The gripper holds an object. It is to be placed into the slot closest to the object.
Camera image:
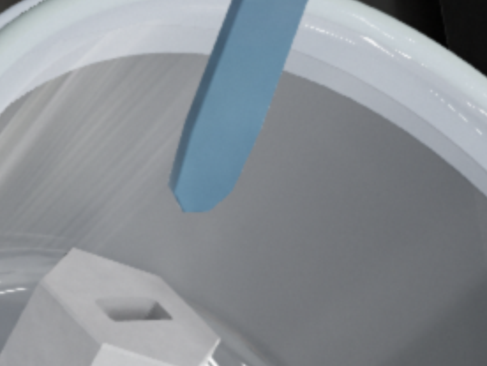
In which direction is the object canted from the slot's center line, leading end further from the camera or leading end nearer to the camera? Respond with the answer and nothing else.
further
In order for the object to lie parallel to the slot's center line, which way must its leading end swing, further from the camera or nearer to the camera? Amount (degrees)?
nearer, 7°
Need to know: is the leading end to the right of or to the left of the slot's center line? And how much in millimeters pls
right, 0.4 mm
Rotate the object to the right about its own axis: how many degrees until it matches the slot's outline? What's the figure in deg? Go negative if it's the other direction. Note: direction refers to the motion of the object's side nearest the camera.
14
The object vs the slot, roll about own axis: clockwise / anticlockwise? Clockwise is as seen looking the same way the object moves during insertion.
clockwise
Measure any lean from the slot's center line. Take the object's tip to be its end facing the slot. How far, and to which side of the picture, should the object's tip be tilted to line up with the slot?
9° to the left
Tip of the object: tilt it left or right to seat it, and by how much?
Left by 9°
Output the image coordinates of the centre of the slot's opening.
(132, 308)
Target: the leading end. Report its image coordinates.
(191, 208)
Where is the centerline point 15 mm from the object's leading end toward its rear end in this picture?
(225, 113)
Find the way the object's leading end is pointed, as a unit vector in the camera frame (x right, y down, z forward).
[-0.30, 0.76, 0.57]
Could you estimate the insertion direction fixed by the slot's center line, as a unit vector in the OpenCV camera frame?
[-0.47, 0.76, 0.46]
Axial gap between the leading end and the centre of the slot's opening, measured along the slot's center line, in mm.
17.3 mm
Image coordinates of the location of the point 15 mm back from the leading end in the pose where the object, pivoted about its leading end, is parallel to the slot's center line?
(243, 116)
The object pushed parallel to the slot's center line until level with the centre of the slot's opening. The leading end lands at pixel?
(134, 309)
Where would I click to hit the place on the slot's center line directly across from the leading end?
(189, 206)
